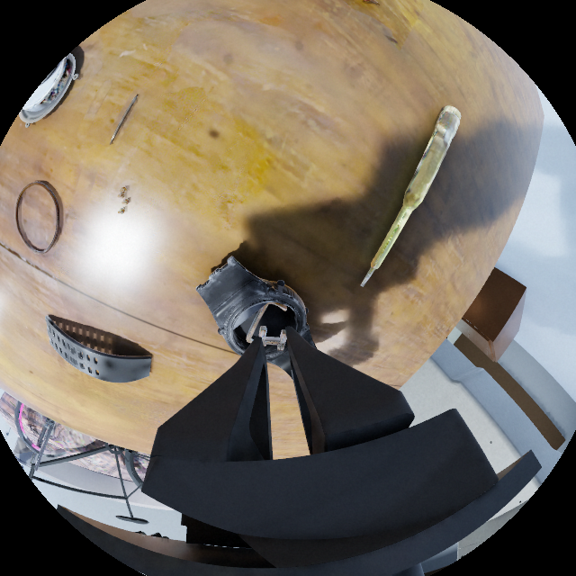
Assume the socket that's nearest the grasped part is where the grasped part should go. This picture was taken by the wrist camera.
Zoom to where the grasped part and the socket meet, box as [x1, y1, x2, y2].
[210, 270, 330, 390]
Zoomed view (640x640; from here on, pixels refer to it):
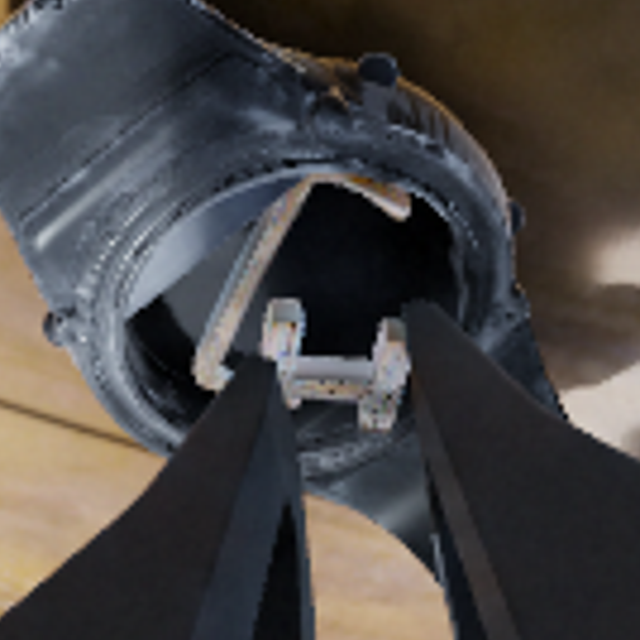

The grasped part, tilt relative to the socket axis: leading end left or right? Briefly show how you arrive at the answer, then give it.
Leading end at (331, 356)
10 mm back along its center line: (338, 431)
If it were straight, that would be at (356, 428)
The difference has a component of 18.0 px left
At about 11.03 px/mm, that's 18.0 / 11.03 = 1.6 mm
Its back end leans asin(1.6 / 10) = 9° that way, so its leading end points right
Answer: right
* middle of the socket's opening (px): (303, 325)
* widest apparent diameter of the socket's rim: 358 px
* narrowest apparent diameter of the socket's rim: 268 px
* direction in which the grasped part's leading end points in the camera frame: [-0.12, -0.50, 0.86]
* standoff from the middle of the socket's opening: 5.3 mm
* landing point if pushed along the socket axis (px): (319, 322)
